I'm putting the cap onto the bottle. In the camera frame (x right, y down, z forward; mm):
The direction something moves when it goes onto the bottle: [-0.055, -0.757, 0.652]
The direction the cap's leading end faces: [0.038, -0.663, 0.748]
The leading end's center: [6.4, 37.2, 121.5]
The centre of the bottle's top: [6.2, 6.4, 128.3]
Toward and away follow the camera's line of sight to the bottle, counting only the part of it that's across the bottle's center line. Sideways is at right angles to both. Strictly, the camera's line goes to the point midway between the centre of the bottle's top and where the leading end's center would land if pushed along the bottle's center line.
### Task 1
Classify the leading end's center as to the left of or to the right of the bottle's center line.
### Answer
left

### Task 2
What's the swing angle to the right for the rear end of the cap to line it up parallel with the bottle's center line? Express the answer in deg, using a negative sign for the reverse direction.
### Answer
5

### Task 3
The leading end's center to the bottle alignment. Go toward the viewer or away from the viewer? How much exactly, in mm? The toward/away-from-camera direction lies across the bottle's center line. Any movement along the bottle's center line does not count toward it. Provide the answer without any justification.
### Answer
15 mm toward

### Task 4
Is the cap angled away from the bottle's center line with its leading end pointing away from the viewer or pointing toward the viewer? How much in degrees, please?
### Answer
8° away
